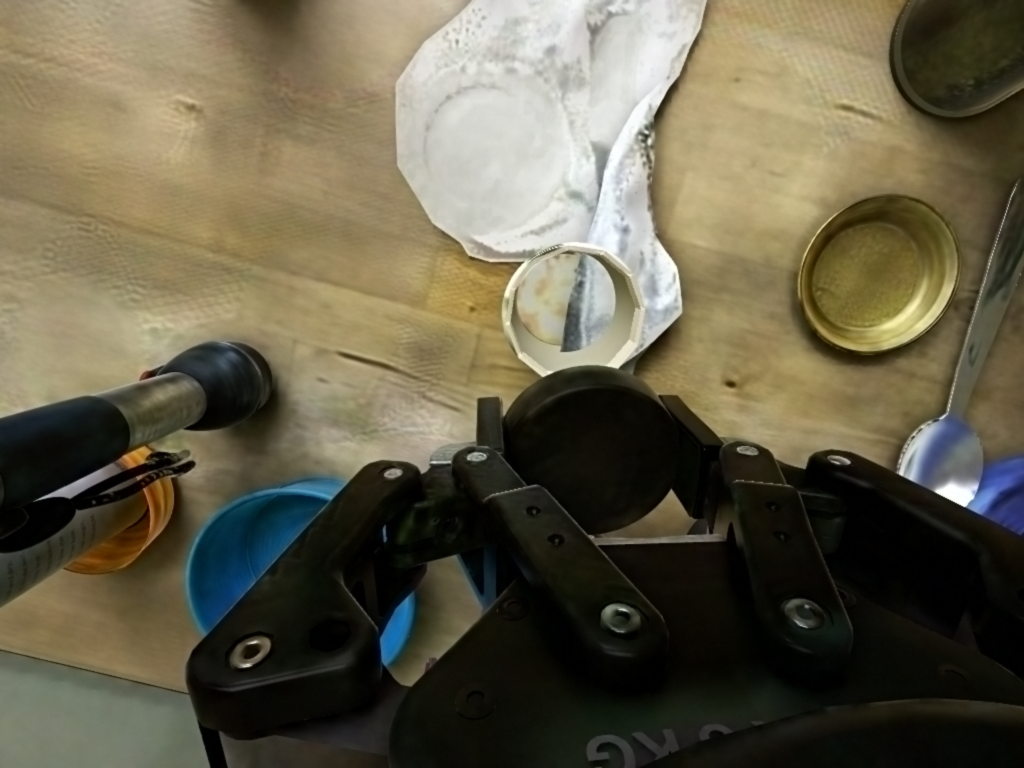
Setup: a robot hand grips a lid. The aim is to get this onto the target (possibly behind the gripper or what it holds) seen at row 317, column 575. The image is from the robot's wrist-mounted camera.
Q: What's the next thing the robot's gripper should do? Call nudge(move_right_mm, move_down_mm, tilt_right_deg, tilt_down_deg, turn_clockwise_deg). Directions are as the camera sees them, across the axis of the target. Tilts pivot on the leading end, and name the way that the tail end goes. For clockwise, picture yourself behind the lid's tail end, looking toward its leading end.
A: nudge(-1.6, -35.1, -5, -14, 0)
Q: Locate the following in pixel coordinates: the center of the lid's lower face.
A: (583, 441)
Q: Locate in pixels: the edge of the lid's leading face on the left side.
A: (498, 444)
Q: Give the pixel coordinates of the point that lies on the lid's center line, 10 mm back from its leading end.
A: (590, 460)
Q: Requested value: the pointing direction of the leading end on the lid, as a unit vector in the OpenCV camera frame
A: [-0.07, -0.44, 0.90]
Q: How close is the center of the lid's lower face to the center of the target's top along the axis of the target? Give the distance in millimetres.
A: Hard to tell when looking along the axis: roughly 12 to 31 mm. A look from the side would help.
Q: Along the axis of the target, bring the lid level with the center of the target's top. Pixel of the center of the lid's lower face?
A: (577, 422)
